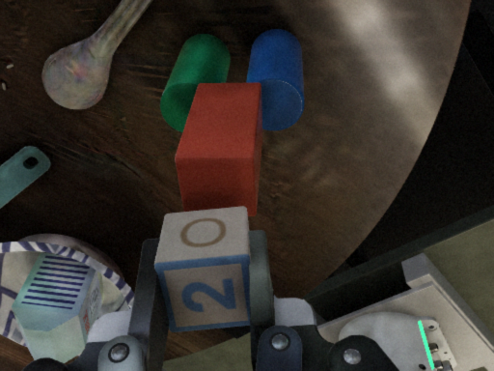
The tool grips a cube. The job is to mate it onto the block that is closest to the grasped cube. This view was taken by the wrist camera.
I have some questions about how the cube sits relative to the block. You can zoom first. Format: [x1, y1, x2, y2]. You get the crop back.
[90, 101, 360, 371]
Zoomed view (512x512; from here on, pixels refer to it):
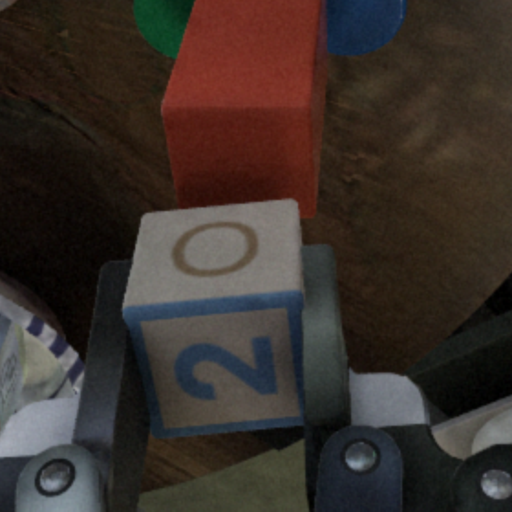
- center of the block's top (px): (240, 166)
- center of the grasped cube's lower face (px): (229, 267)
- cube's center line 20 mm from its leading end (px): (225, 331)
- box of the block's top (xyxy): [158, 105, 316, 220]
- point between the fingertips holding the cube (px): (225, 285)
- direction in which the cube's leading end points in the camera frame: [-0.04, -0.48, 0.88]
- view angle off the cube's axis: 36 degrees
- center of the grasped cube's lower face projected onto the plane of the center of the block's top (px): (237, 222)
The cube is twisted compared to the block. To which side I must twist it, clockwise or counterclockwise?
Clockwise
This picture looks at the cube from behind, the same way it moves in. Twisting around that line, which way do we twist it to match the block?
Clockwise.
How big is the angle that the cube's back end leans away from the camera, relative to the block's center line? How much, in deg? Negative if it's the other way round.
-12
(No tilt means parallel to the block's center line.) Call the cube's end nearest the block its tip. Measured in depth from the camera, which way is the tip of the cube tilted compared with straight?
Away from the camera
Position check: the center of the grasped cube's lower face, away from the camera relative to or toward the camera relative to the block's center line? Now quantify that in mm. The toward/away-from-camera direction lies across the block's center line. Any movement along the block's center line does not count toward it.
15.9 mm away
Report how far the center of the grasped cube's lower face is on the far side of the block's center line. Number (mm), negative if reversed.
+15.9
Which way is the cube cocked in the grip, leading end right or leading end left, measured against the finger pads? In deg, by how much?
0 degrees
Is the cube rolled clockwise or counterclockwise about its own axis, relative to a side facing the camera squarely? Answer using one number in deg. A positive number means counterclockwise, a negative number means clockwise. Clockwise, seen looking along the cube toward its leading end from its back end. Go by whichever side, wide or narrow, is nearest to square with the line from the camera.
+10
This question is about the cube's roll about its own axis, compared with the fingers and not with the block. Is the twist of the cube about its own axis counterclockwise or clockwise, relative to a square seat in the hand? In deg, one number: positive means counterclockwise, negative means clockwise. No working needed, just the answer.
+1
